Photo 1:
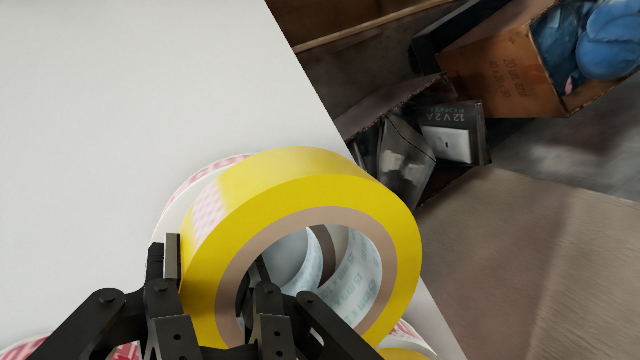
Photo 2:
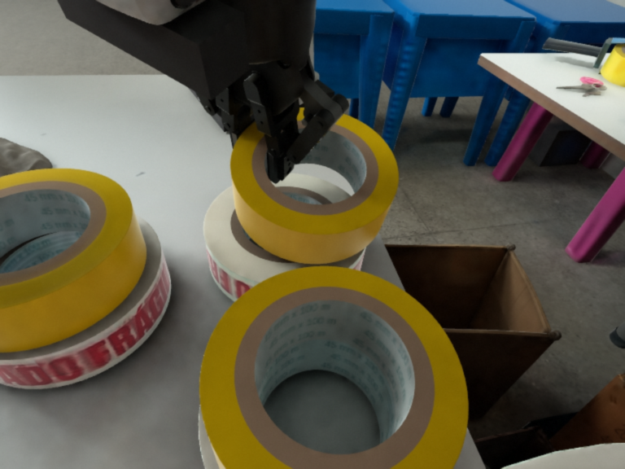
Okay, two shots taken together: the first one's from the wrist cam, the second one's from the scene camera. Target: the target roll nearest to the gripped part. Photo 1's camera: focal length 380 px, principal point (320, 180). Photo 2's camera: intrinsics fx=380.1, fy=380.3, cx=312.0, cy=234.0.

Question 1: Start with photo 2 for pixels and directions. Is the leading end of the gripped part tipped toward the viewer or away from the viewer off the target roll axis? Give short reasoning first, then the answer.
If it were straight, the gripped part would be seen about 51° from end-on
It's seen about 39° from end-on
Its tail end leans 51 - 39 = 12° toward the viewer, so its leading end points away from the viewer
Answer: Away

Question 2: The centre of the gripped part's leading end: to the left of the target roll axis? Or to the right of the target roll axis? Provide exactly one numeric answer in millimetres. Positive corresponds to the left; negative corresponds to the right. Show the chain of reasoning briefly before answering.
Leading end at (310, 197), target roll at (287, 220)
Gap along the axis ≈ 16.0 mm
Pushed straight on, it lands at (309, 211)
Its miss has a component of 21.5 px to the right
Scale that way ≈ 1.15 px/mm
Offset = 21.5 / 1.15 = 18.7 mm
Answer: -18.7

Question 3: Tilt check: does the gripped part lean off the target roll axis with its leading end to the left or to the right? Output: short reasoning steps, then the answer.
Leading end at (310, 197)
30 mm back along its center line: (314, 173)
If it were straight, that would be at (313, 168)
The difference has a component of 1.2 px to the right
At about 1.26 px/mm, that's 1.2 / 1.26 = 1.0 mm
Its tail end leans asin(1.0 / 30) = 2° that way, so its leading end points to the left
Answer: Left

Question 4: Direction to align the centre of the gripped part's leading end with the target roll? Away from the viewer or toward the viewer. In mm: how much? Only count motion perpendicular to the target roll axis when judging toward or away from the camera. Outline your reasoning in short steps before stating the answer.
Photo 2: leading end at (310, 197), target roll at (287, 220)
Photo 1: leading end at (289, 249), target roll at (264, 269)
Let g be the gap along the axis, d the offset away from photo 2's camera, and s the offset to the right in photo 2
s ≈ 18.6 mm
In photo 2 it looks 20.3 mm out along the axis: 0.74 g + 0.67 d - 0.03 s = 20.3
In photo 1 it looks -6.4 mm out along the axis: 0.43 g - 0.9 d - 0.07 s = -6.4
Solving: g = 16.1 mm, d = 13.4 mm
Answer: 13.4 mm toward
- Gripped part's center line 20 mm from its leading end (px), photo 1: (299, 268)
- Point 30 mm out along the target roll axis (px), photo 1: (271, 291)
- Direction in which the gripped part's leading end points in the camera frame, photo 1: [-0.36, -0.37, 0.85]
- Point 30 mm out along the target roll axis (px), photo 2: (288, 192)
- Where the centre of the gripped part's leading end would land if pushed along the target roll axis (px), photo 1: (284, 239)

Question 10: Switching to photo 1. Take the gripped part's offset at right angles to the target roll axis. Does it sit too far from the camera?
No.
